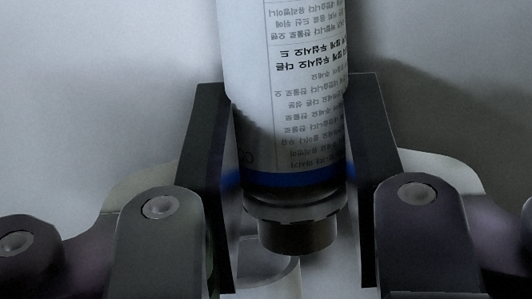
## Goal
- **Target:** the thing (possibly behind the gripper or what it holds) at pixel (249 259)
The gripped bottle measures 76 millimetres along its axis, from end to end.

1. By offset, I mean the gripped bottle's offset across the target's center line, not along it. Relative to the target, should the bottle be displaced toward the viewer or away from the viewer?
Away from the viewer

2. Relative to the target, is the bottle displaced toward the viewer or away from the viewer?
Toward the viewer

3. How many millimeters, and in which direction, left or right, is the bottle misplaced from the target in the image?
10.8 mm, right

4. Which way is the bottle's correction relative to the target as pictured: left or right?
Left
